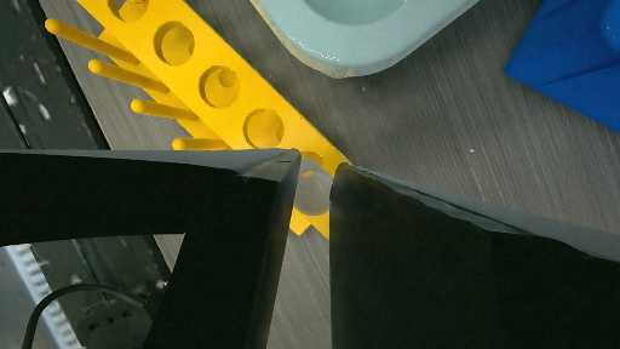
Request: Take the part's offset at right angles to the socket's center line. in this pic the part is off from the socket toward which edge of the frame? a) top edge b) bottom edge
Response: a
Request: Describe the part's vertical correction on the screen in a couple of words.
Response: Move it down
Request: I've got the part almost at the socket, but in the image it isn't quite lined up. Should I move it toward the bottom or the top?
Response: bottom
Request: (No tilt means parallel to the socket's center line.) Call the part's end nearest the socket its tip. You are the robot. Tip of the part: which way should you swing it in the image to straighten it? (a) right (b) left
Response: a
